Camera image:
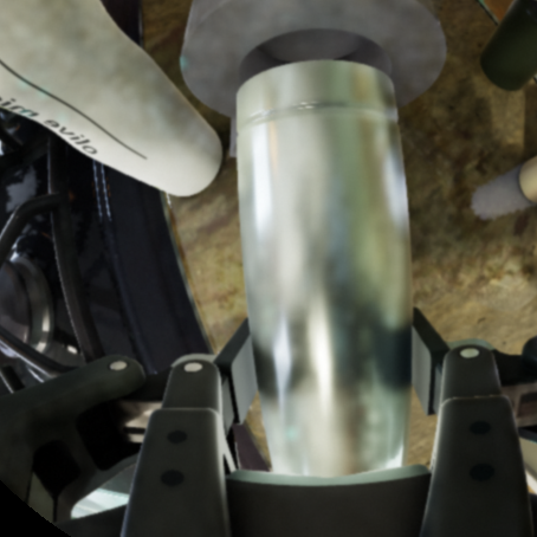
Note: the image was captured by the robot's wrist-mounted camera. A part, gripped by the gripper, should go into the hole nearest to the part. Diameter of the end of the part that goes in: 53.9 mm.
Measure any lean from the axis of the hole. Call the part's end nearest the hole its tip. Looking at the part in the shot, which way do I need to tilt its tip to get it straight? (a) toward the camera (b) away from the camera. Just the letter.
b
